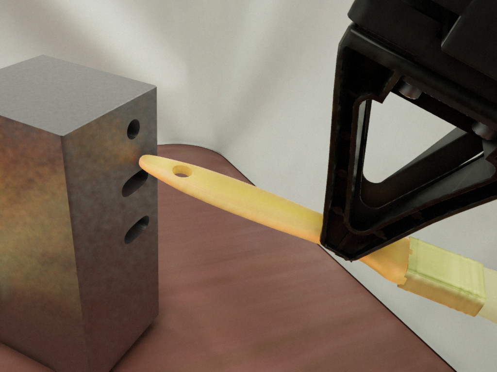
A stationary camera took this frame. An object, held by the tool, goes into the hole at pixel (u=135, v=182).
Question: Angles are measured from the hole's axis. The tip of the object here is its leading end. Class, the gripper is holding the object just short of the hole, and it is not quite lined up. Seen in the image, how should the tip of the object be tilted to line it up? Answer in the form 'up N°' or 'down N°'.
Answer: down 2°
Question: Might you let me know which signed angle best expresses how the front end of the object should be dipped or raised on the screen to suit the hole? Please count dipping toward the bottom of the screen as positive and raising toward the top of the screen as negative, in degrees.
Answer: +2°
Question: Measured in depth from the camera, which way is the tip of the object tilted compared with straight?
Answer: Toward the camera
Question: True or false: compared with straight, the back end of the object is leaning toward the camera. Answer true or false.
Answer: false
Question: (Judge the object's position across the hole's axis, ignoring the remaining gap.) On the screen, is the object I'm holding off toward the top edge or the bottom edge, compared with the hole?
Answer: top
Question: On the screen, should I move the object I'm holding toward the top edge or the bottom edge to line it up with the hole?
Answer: bottom
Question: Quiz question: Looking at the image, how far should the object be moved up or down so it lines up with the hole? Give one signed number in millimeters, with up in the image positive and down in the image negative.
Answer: -9 mm
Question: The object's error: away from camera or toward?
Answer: Toward the camera.
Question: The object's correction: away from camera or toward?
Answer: Away from the camera.
